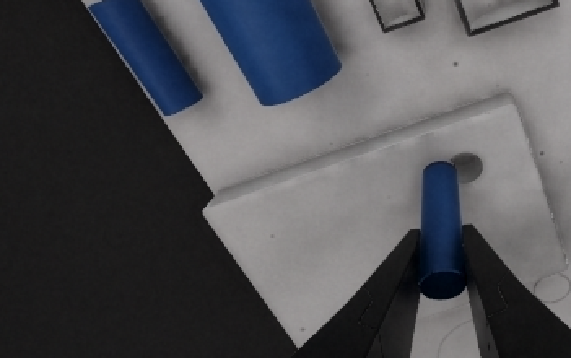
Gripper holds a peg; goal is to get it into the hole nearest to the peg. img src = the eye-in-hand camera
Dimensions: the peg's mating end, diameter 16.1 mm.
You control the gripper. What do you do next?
Swing the peg's tail end 7.1° toward the viewer, pivoting on its leading end. Move the peg 12 mm to the right and 1 mm away from the viewer. Then slide it straight in.
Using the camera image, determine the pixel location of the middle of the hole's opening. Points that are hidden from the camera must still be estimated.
(464, 168)
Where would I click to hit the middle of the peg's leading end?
(439, 173)
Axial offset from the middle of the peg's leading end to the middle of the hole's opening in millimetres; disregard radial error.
3 mm
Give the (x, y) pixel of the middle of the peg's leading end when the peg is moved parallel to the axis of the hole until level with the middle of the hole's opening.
(439, 169)
